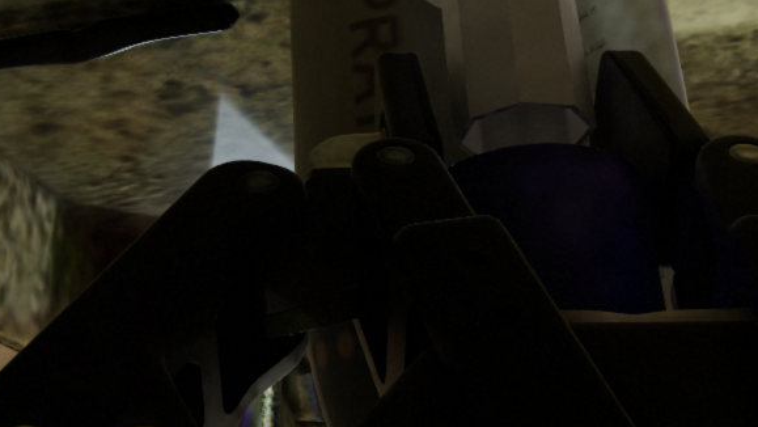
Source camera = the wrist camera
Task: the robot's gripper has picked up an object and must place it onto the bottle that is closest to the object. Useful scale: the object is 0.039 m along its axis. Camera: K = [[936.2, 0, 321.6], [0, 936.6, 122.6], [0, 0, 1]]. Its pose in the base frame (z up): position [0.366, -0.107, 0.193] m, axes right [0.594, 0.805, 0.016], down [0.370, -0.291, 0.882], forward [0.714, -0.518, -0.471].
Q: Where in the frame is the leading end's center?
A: (529, 197)

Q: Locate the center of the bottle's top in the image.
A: (524, 135)

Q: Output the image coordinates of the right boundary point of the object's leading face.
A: (642, 184)

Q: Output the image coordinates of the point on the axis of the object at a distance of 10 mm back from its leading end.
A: (536, 253)

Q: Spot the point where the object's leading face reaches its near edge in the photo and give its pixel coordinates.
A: (521, 142)

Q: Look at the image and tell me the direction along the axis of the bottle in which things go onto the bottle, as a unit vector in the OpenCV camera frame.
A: [-0.02, -0.88, 0.47]

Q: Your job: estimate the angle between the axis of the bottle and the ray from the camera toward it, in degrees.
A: 64 degrees

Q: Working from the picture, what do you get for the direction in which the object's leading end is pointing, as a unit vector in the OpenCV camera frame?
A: [0.00, -0.84, 0.54]

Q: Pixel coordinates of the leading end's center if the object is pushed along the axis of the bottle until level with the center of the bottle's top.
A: (520, 130)

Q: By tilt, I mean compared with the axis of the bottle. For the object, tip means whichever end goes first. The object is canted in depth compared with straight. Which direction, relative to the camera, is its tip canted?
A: Away from the camera

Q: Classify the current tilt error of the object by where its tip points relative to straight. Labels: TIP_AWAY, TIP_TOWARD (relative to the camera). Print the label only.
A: TIP_AWAY

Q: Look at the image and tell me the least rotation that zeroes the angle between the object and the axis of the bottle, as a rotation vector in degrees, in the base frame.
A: [2, 4, 0]

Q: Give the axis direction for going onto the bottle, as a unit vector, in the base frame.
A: [0.00, 0.00, -1.00]

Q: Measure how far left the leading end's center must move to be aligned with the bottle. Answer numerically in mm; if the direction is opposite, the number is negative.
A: -1

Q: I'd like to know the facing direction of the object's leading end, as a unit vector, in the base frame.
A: [0.07, -0.03, -1.00]

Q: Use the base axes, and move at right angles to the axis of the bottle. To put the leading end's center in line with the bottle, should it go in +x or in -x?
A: +x

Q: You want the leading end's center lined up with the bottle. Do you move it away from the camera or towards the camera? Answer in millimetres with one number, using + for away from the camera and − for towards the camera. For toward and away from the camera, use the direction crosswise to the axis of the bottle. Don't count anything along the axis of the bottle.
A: 2

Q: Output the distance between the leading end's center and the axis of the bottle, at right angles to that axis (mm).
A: 2 mm
